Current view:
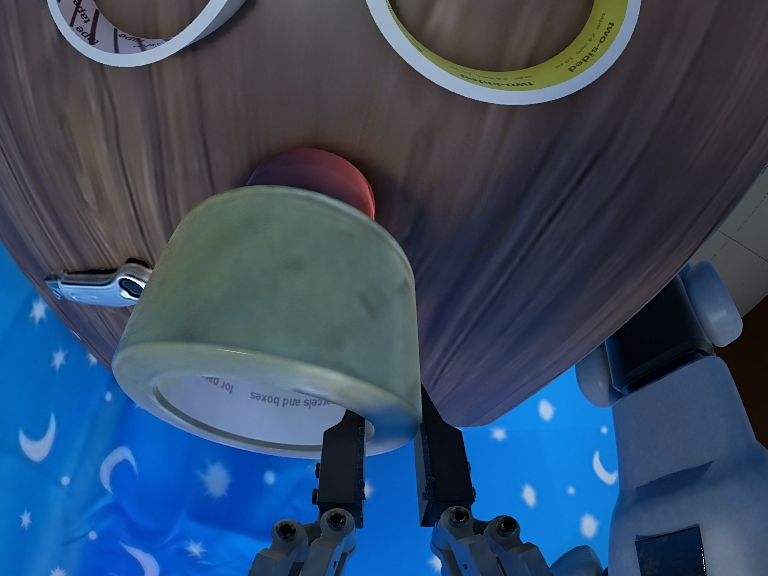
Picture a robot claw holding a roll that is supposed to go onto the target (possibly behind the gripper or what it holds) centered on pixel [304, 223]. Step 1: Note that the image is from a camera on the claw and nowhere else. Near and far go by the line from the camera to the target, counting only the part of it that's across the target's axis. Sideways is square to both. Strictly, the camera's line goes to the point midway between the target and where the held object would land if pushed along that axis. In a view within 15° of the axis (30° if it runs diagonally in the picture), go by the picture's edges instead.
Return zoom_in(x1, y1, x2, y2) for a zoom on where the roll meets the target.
zoom_in(140, 90, 520, 470)
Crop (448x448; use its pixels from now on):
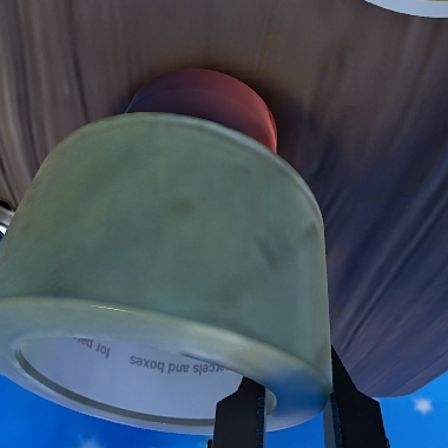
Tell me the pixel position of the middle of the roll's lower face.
(174, 235)
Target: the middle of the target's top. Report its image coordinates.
(193, 157)
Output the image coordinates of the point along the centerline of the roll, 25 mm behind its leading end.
(162, 289)
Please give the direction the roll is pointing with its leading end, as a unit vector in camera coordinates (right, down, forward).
[0.01, -0.77, 0.64]
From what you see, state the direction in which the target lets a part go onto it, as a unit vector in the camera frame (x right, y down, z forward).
[0.02, -0.79, 0.62]
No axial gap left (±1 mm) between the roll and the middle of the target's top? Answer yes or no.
No
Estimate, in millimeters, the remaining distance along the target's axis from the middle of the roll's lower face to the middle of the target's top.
32.4 mm
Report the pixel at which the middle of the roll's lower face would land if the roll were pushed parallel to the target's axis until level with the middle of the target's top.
(188, 177)
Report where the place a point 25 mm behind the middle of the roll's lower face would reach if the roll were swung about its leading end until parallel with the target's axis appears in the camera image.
(161, 290)
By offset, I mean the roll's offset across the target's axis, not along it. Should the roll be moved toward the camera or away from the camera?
toward the camera
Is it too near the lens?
No
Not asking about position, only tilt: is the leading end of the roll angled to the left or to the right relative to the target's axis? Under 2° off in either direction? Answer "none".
none
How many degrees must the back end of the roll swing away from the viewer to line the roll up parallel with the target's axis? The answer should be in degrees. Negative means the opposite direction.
1.8
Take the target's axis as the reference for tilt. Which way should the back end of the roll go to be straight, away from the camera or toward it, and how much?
Away from the camera, 1.8 degrees.
